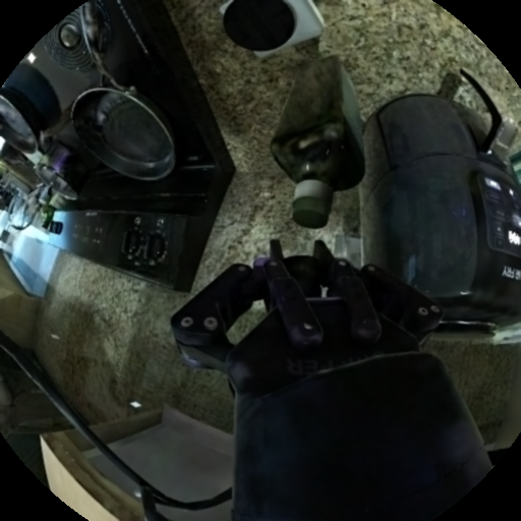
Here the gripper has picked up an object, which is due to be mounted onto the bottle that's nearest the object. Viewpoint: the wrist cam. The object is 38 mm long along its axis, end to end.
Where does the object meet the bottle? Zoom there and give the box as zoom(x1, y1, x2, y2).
zoom(230, 190, 360, 320)
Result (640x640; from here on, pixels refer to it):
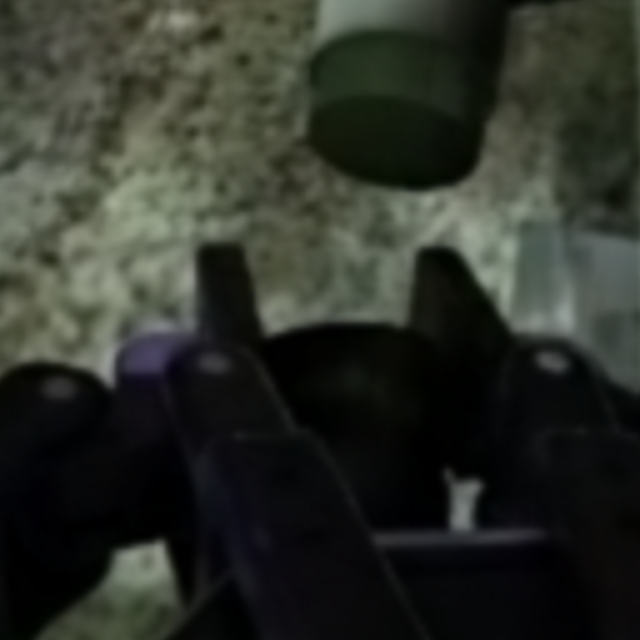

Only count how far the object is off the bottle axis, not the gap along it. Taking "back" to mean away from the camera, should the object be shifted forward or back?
forward

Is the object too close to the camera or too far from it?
Too far

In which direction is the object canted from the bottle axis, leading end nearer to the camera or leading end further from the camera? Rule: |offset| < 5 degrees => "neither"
neither

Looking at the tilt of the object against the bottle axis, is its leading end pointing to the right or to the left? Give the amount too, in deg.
left, 14 degrees

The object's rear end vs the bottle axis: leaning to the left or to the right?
right

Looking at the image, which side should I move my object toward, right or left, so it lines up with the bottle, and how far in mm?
Right, 2 mm

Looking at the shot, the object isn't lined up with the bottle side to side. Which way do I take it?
Right
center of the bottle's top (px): (392, 146)
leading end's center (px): (338, 361)
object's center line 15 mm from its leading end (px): (344, 458)
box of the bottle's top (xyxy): [305, 94, 481, 191]
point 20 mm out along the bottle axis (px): (372, 264)
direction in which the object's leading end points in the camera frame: [0.00, -0.93, 0.37]
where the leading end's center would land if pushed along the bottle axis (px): (373, 179)
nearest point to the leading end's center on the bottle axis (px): (358, 337)
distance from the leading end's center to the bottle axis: 12 mm
